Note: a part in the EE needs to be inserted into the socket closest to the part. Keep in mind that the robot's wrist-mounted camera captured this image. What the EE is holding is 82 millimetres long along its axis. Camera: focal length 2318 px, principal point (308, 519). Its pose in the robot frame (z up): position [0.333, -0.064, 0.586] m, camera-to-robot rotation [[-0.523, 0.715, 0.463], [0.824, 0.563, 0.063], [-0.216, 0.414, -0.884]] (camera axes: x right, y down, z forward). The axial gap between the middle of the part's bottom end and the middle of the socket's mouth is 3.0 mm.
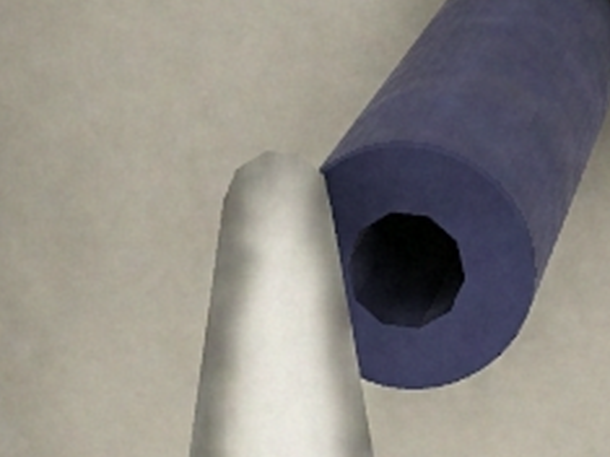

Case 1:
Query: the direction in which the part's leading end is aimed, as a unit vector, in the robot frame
[0.26, -0.11, -0.96]
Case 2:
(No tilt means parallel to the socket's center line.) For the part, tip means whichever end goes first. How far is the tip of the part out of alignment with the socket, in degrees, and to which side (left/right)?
13 degrees, left
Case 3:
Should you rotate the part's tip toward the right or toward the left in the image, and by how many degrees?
Toward the right, 13°
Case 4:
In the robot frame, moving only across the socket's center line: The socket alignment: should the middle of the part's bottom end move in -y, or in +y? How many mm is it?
+y, 7.7 mm
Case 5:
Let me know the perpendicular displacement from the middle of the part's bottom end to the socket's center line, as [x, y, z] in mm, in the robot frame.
[0.1, 7.7, 0.0]
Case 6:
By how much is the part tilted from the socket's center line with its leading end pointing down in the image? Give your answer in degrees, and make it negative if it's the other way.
9
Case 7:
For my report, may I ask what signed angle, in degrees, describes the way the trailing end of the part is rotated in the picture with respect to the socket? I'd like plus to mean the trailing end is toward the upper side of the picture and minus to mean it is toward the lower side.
+9°
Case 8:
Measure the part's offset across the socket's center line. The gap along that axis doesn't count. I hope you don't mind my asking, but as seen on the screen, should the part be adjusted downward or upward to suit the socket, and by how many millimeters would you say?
Downward, 4.2 mm
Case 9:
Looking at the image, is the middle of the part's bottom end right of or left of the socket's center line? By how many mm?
left, 6.5 mm
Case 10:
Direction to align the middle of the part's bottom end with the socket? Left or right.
right
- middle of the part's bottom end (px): (277, 205)
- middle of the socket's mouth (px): (405, 270)
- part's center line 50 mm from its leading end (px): (283, 430)
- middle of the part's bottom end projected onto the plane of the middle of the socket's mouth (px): (289, 189)
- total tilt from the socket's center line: 16 deg
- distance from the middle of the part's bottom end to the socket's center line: 7.7 mm
